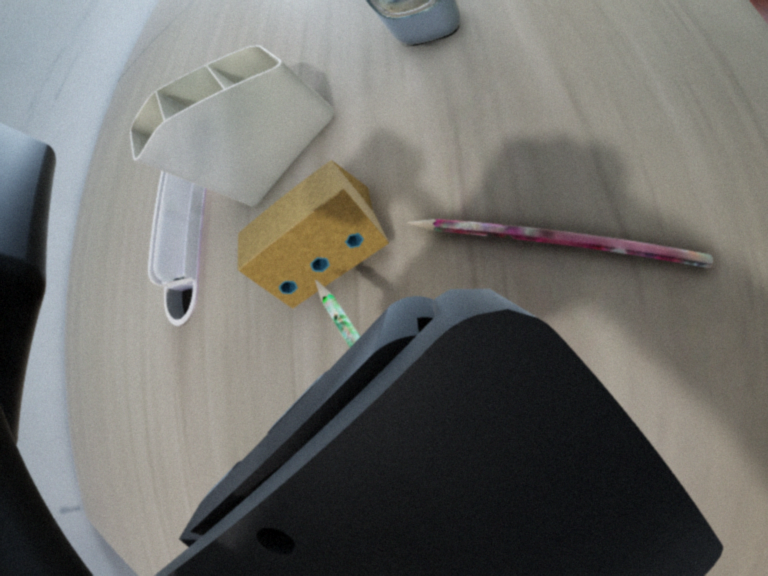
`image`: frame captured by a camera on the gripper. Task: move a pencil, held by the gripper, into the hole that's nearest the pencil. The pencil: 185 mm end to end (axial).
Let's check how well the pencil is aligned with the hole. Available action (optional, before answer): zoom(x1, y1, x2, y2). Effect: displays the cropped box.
zoom(280, 230, 380, 330)
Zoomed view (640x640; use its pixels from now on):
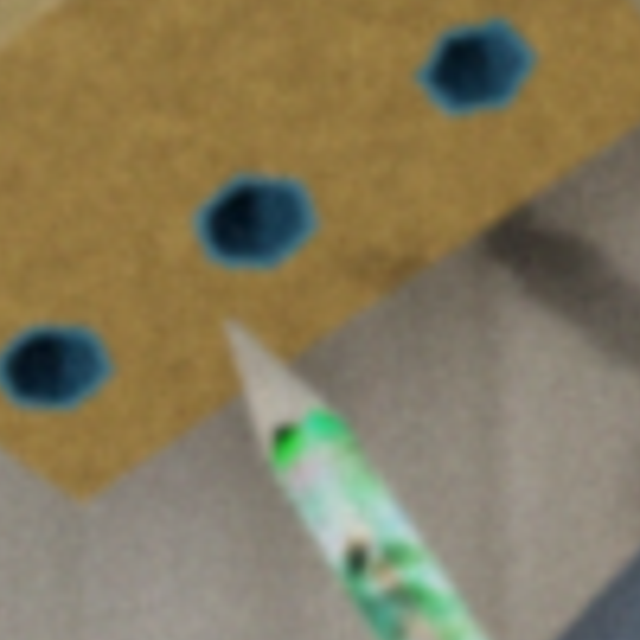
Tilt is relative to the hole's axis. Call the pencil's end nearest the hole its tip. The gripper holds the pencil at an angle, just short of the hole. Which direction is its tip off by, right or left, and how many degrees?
Left, 12 degrees
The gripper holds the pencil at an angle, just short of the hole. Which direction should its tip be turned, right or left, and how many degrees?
Right, 12 degrees
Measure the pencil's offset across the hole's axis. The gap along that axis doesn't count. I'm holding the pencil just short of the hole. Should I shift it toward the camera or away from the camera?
I should shift it away from the camera.
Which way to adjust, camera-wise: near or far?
Far.
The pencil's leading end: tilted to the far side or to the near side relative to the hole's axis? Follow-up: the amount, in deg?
far side, 6°
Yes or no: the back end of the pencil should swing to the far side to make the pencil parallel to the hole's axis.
yes
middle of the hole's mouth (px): (256, 222)
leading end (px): (230, 323)
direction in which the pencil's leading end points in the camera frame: [-0.48, -0.56, 0.68]
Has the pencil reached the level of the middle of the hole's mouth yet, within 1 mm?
no
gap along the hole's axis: 14.4 mm
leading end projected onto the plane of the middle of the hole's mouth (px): (205, 215)
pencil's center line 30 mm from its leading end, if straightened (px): (295, 586)
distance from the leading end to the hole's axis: 5.0 mm
